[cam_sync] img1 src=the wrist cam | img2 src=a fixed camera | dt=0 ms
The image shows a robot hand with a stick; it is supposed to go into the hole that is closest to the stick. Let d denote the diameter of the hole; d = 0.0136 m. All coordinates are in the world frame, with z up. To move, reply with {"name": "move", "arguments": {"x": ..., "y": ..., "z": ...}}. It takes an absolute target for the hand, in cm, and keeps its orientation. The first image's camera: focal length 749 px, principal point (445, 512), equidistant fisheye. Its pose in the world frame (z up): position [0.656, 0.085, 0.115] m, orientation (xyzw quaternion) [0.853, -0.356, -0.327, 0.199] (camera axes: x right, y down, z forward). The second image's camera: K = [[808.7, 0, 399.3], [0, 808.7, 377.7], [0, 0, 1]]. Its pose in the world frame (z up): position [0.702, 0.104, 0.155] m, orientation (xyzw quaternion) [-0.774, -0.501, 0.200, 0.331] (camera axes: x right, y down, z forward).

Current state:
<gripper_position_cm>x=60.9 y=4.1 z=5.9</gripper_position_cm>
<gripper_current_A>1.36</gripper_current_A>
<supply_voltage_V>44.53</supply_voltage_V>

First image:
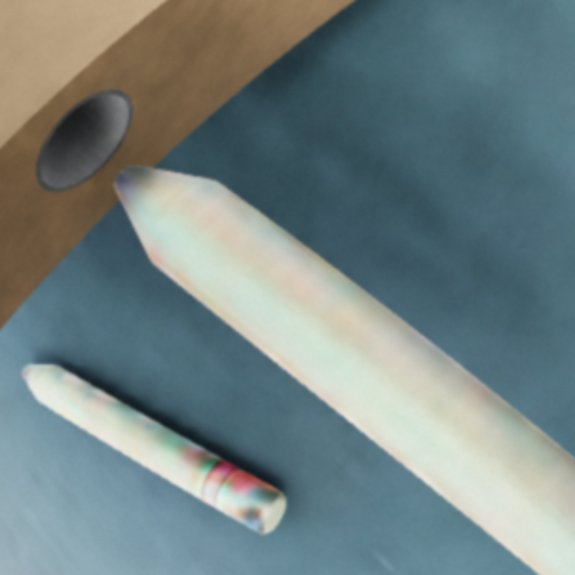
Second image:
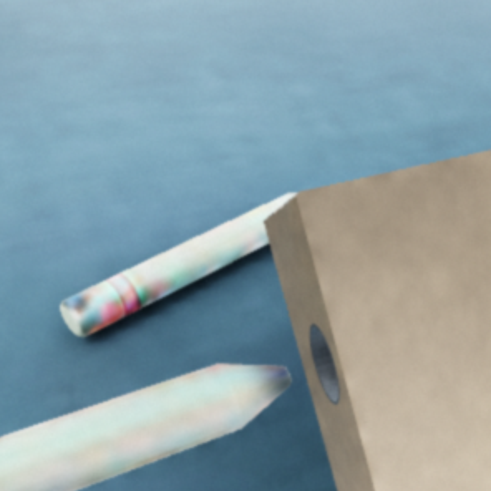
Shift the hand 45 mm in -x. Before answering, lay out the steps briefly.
Now at x=60.9 y=4.1 z=5.9
Move by x=-4.5 y=0.0 z=0.0
x: 60.9 - 4.5 = 56.4
y: 4.1 + 0.0 = 4.1
z: 5.9 + 0.0 = 5.9
=> {"name": "move", "arguments": {"x": 56.4, "y": 4.1, "z": 5.9}}
